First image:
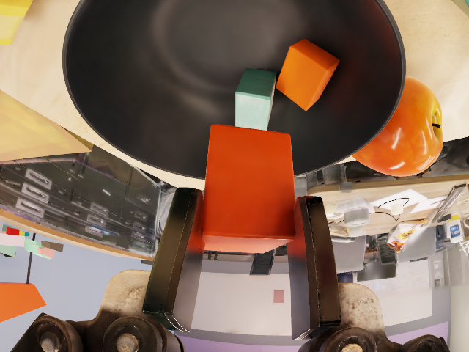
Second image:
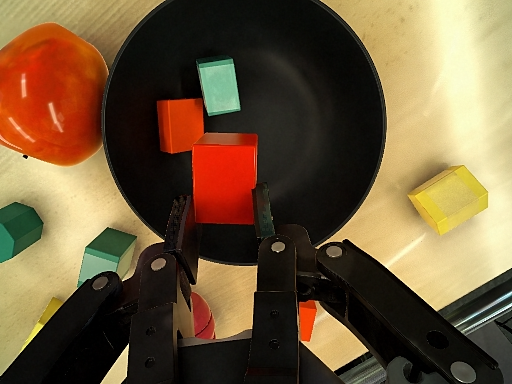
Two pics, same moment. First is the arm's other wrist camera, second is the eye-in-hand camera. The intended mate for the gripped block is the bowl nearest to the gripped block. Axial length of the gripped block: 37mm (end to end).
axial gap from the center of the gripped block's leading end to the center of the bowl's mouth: 27 mm
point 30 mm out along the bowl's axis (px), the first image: (227, 171)
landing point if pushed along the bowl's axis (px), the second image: (235, 157)
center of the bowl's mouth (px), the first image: (230, 116)
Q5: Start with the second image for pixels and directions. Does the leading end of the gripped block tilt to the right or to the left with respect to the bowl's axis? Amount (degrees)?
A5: 1° left
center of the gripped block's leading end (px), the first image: (242, 153)
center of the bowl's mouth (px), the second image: (243, 138)
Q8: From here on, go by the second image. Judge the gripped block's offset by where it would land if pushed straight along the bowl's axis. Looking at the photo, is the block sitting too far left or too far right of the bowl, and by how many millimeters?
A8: Too far left, 5 mm
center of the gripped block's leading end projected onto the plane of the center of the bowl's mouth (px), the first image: (244, 102)
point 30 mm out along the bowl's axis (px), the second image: (239, 147)
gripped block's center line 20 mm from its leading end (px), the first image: (241, 201)
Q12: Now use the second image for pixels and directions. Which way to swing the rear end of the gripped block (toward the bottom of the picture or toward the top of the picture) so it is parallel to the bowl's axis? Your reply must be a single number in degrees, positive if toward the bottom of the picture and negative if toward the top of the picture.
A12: -1
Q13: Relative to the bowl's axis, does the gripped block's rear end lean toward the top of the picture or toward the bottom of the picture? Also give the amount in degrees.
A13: 1° down
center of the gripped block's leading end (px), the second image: (231, 166)
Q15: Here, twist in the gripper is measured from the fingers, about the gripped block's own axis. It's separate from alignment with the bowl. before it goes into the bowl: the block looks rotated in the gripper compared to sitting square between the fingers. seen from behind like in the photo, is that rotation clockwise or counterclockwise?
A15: clockwise
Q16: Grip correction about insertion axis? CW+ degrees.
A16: -10°
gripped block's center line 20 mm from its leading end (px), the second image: (227, 176)
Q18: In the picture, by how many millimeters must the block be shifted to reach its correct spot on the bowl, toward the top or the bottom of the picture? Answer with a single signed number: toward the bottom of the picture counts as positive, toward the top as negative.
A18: -11 mm
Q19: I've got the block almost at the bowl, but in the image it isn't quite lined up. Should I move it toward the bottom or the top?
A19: top
